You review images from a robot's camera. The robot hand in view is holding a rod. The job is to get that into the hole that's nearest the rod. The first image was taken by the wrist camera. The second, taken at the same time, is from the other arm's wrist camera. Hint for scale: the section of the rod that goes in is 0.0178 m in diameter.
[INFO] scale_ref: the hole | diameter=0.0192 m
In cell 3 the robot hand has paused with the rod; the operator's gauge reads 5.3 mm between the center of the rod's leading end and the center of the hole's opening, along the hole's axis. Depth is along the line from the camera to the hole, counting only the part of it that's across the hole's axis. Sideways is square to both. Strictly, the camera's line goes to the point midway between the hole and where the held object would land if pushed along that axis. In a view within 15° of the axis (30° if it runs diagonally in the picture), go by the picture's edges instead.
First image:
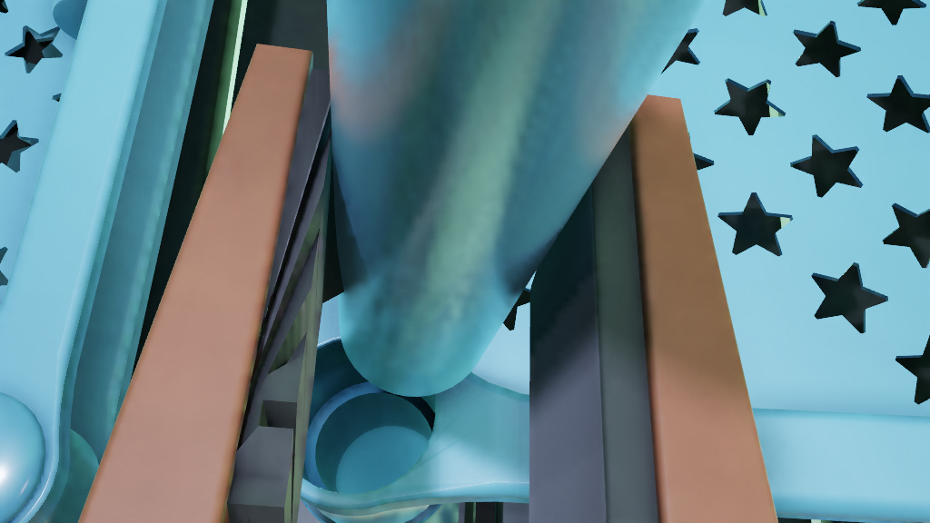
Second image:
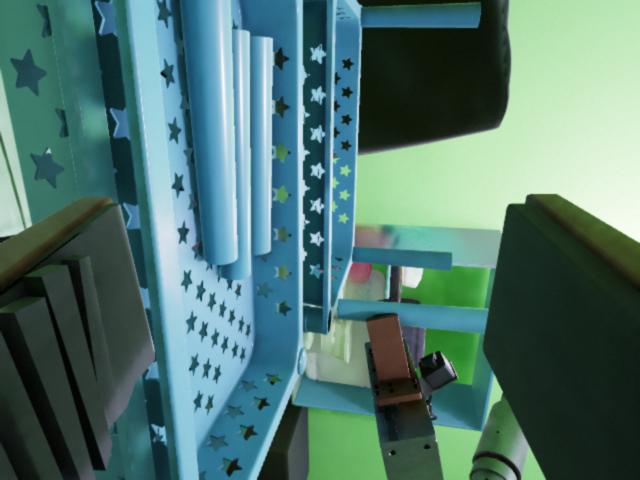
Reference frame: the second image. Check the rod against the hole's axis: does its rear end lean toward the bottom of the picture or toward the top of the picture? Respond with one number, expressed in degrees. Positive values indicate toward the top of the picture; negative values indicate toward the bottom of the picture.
+1
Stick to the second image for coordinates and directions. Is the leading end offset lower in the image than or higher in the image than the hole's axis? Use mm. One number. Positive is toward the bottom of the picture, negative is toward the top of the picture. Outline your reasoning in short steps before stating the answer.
Leading end at (337, 308), hole at (329, 321)
Gap along the axis ≈ 5.3 mm
Pushed straight in, it lands at (331, 308)
Its miss has a component of 13.6 px toward the top of the picture
Scale that way ≈ 1.18 px/mm
Offset = 13.6 / 1.18 = 11.5 mm
=> -11.5
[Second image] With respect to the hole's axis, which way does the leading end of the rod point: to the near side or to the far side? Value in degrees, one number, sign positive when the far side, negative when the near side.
-11
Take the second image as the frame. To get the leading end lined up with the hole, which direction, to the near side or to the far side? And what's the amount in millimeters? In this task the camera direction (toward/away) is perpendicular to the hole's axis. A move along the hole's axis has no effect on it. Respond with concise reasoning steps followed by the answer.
The second image: leading end at (337, 308), hole at (329, 321)
The first image: leading end at (413, 326), hole at (354, 412)
Let g be the gap along the axis, d the offset away from the second image's camera, and s the offset downward in the second image
s ≈ -11.5 mm
In the second image it looks 5.4 mm out along the axis: 0.99 g + 0.14 d = 5.4
In the first image it looks 5.6 mm out along the axis: 0.32 g - 0.83 d - 0.45 s = 5.6
Solving: g = 5.2 mm, d = 1.5 mm
=> near side, 1.5 mm
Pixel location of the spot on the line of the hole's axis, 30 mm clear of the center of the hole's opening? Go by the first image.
(306, 321)
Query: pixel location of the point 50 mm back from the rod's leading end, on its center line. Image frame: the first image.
(462, 144)
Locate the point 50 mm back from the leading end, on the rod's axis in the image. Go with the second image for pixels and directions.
(394, 313)
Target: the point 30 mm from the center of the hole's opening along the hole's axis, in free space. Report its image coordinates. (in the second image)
(364, 325)
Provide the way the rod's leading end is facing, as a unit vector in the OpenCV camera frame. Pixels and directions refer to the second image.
[-1.00, -0.09, -0.02]
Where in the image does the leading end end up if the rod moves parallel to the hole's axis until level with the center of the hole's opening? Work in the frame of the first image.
(417, 341)
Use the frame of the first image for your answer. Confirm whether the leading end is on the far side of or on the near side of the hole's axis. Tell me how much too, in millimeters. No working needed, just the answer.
far side, 5.4 mm
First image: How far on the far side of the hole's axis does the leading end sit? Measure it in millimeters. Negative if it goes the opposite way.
+5.4
